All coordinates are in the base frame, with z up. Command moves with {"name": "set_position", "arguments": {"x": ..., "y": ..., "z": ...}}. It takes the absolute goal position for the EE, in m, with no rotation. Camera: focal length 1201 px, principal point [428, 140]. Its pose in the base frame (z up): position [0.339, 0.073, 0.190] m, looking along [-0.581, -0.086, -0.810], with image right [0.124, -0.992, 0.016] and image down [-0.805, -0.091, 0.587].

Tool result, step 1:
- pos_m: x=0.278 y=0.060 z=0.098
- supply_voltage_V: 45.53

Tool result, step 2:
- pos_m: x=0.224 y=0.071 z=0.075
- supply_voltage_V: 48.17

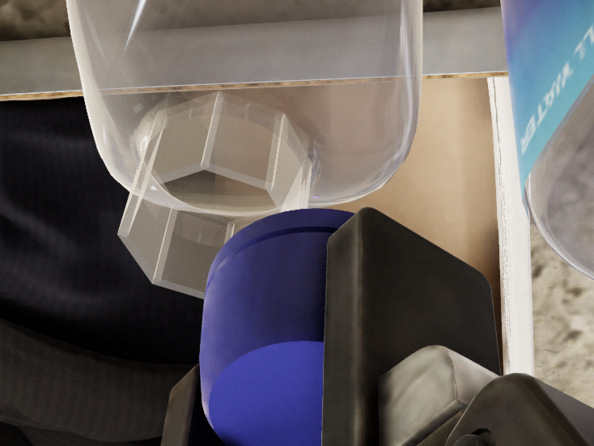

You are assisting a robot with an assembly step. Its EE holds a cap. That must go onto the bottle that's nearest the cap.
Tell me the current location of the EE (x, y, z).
x=0.224 y=0.071 z=0.075

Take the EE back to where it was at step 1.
{"name": "set_position", "arguments": {"x": 0.278, "y": 0.060, "z": 0.098}}
